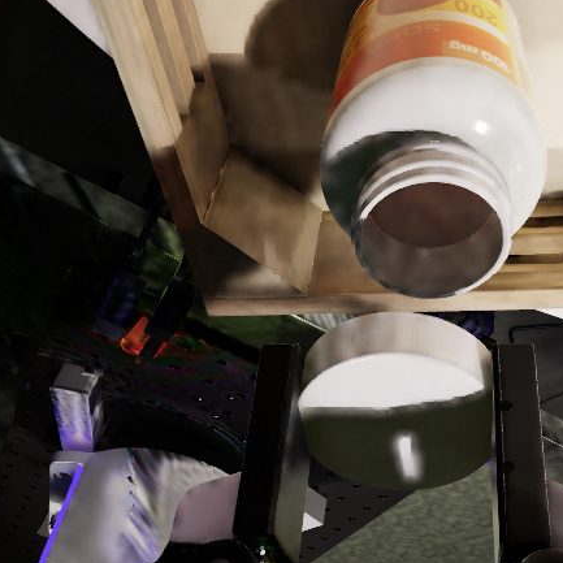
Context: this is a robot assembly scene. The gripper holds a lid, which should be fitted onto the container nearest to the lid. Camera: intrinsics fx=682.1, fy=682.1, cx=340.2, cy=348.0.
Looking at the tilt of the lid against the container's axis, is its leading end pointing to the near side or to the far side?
far side

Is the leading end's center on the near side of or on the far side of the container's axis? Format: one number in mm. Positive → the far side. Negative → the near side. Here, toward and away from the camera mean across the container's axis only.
+9.2

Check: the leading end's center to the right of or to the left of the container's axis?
left

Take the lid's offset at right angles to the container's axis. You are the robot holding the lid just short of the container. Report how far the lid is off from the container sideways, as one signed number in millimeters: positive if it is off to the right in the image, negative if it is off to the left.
-6.1 mm

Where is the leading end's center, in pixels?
(399, 387)

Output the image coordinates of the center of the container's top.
(431, 243)

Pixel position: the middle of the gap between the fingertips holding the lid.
(397, 366)

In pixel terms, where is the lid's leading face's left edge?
(302, 383)

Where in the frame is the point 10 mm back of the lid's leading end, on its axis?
(397, 424)

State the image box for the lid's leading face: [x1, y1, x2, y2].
[301, 310, 501, 450]

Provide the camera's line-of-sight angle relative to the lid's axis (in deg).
46 deg

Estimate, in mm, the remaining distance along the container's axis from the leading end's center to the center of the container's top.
34.3 mm

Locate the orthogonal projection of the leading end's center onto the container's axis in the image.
(431, 357)

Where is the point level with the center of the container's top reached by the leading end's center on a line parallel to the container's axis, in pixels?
(404, 274)
